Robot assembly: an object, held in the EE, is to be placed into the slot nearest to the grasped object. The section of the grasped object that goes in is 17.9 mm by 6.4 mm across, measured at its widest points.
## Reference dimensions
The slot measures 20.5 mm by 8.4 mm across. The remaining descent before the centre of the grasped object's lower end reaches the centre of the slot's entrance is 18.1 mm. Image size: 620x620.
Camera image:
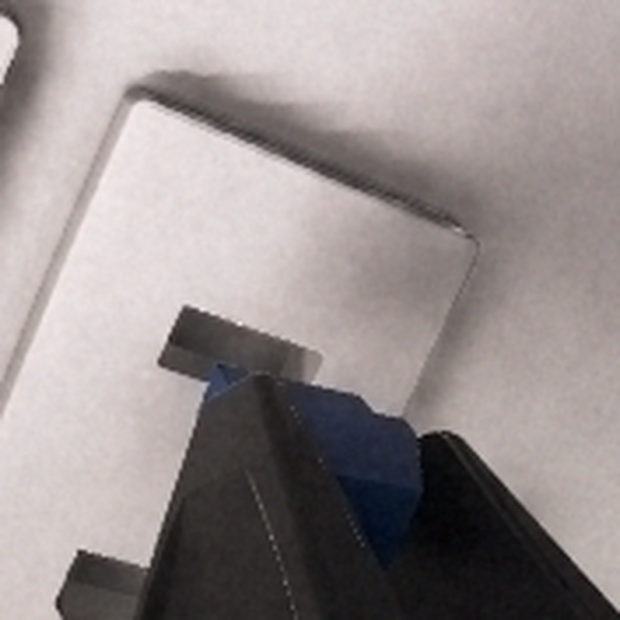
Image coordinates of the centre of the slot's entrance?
[243, 360]

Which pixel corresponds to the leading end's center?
[280, 404]

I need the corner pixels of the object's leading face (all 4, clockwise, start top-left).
[215, 362], [360, 395], [340, 444], [197, 414]

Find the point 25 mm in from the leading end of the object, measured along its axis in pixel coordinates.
[357, 519]

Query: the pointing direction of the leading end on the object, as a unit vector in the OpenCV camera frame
[-0.34, -0.29, 0.90]

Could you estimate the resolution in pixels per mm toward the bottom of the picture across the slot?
7.4

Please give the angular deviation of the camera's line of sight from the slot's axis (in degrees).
26°

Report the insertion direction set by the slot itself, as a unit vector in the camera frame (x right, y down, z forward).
[-0.34, -0.25, 0.91]

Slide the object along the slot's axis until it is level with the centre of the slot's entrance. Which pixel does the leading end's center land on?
[239, 348]

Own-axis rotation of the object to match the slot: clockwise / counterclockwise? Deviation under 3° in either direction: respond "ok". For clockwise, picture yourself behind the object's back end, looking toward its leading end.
Clockwise

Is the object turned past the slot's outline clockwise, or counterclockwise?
counterclockwise

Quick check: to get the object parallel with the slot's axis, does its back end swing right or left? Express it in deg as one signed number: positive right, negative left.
0

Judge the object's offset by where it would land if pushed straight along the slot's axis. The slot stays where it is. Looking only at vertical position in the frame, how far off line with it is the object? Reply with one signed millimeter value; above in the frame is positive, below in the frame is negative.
+1.6 mm

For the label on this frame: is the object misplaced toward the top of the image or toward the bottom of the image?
Top
